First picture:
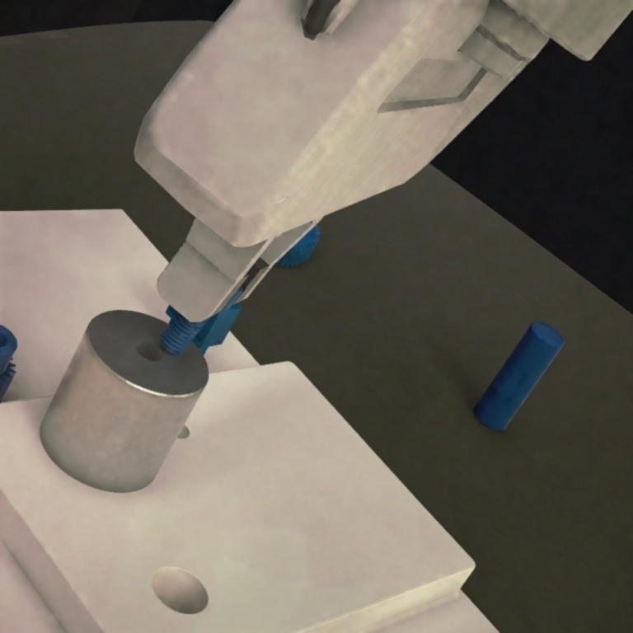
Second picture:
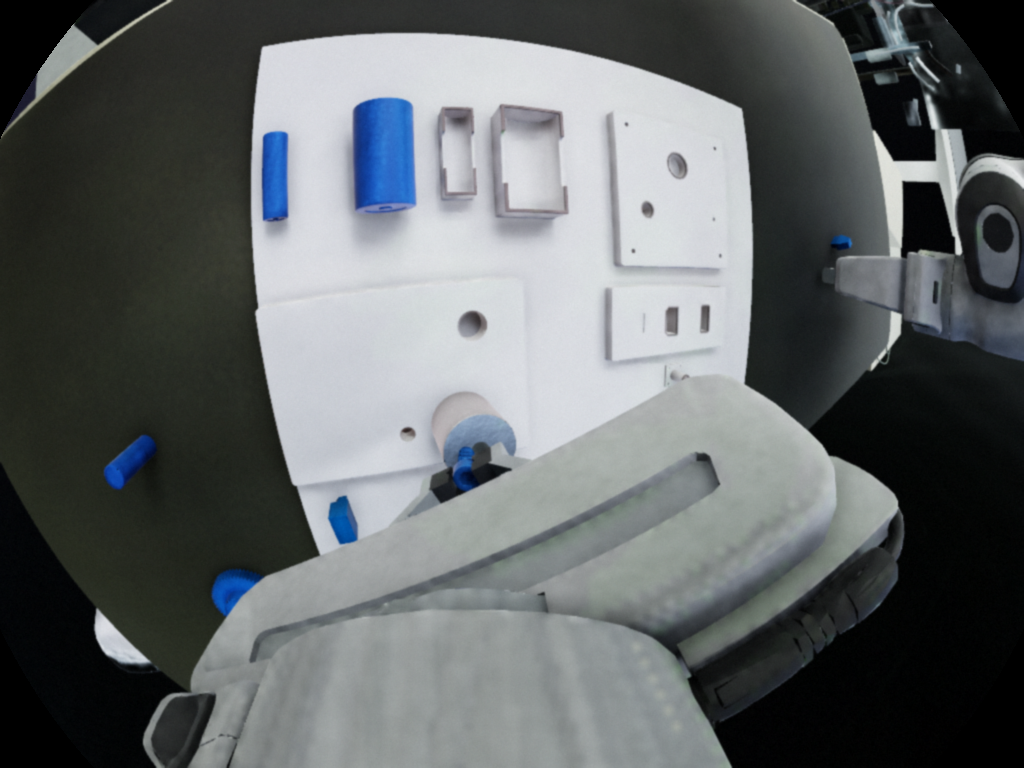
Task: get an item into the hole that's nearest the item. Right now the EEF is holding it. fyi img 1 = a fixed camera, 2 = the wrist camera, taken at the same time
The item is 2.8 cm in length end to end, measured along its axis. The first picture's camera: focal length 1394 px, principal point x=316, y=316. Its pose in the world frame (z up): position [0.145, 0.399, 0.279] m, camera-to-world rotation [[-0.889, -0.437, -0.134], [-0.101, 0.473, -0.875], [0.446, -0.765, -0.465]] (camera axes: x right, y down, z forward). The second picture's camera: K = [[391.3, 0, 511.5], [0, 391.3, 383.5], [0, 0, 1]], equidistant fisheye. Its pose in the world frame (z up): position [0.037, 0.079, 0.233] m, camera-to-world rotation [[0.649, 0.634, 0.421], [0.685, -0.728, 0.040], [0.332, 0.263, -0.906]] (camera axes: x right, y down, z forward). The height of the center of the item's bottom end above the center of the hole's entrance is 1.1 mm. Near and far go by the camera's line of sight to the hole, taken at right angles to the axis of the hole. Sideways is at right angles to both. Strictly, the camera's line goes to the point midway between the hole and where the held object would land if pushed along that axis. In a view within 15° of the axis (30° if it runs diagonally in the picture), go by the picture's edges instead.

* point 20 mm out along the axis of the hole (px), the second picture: x=492, y=467
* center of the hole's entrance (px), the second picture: x=480, y=449
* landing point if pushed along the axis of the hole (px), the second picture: x=466, y=452
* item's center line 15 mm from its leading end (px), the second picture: x=466, y=466
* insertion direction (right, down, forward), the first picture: [-0.45, 0.76, 0.46]

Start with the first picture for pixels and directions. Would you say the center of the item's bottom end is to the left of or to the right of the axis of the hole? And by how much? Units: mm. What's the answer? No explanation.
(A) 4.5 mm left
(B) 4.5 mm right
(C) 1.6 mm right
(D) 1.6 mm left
B

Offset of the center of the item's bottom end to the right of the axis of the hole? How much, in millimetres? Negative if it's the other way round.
4.5
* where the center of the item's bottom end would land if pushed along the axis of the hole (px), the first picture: x=168, y=348
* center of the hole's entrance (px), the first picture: x=149, y=351

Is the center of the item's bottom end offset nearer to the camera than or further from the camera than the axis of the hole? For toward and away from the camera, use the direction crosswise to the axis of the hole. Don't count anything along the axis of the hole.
further

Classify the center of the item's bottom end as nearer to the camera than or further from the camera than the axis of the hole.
further

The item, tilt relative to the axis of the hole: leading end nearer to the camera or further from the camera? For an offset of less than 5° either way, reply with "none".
nearer
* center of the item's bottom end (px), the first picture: x=169, y=345

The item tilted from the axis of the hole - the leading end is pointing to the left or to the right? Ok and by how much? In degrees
10° left
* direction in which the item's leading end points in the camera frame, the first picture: [-0.61, 0.72, 0.32]
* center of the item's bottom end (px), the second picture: x=466, y=453

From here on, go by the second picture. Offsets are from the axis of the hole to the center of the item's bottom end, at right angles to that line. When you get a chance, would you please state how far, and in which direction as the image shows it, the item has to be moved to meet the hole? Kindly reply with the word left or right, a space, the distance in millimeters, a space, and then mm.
right 7.1 mm
